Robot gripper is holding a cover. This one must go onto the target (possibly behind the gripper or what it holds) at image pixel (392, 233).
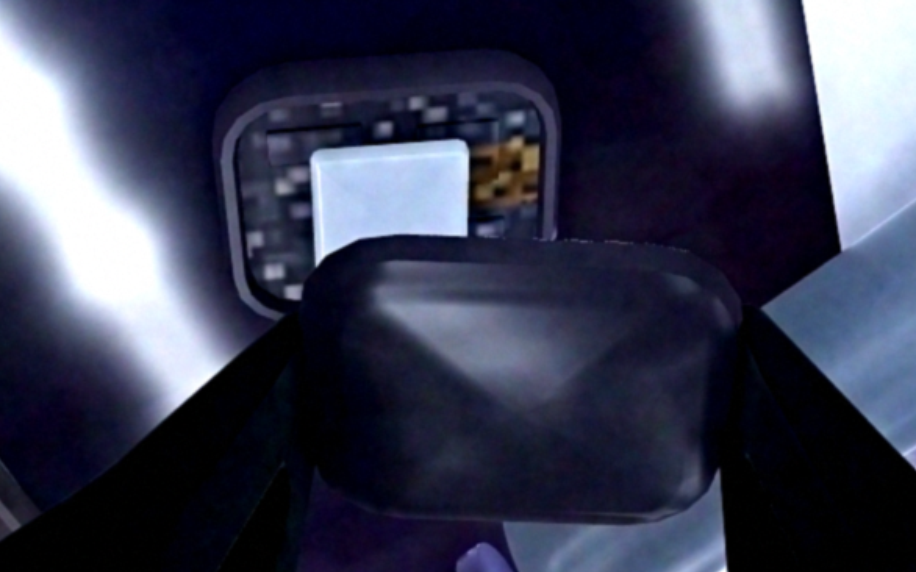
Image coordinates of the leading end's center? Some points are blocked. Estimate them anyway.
(520, 377)
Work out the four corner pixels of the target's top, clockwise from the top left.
(309, 160), (471, 148), (468, 298), (316, 314)
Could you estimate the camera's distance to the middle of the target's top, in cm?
14.3 cm
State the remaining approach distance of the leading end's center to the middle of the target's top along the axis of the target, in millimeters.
35 mm
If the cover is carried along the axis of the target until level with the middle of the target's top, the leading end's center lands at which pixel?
(469, 179)
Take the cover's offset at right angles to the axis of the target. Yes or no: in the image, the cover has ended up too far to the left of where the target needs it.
No
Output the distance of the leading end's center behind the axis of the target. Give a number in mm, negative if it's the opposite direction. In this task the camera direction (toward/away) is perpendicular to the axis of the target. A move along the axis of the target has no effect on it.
-6
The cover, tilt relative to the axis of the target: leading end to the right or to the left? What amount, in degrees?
13° right
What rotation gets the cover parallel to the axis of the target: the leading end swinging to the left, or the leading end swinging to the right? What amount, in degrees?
13° left
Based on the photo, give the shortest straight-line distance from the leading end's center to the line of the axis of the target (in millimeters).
12
